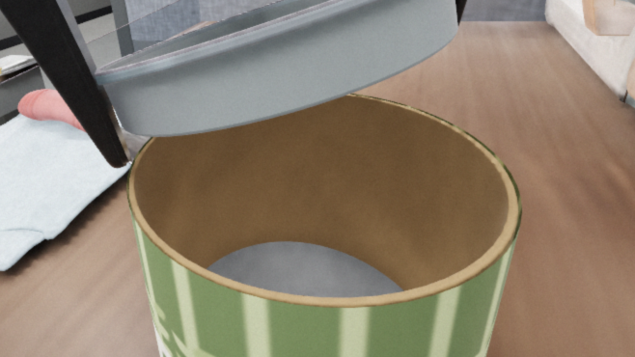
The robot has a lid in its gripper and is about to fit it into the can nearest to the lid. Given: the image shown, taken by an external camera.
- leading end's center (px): x=270, y=71
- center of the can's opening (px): x=297, y=156
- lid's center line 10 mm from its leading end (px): x=254, y=19
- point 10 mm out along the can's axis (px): x=296, y=106
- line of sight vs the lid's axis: 79°
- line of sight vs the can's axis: 58°
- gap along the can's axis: 14.4 mm
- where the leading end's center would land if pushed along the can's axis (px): x=273, y=138

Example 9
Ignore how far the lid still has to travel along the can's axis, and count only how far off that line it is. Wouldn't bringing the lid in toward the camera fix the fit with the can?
Yes

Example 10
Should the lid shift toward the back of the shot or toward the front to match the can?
Toward the front

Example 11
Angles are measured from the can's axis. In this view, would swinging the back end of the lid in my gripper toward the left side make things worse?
Yes

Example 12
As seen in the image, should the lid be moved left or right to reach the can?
Right

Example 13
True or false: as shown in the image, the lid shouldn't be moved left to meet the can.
True

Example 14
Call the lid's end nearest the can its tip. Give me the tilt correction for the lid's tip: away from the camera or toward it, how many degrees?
Away from the camera, 8°

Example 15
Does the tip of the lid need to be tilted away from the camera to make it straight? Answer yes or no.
yes
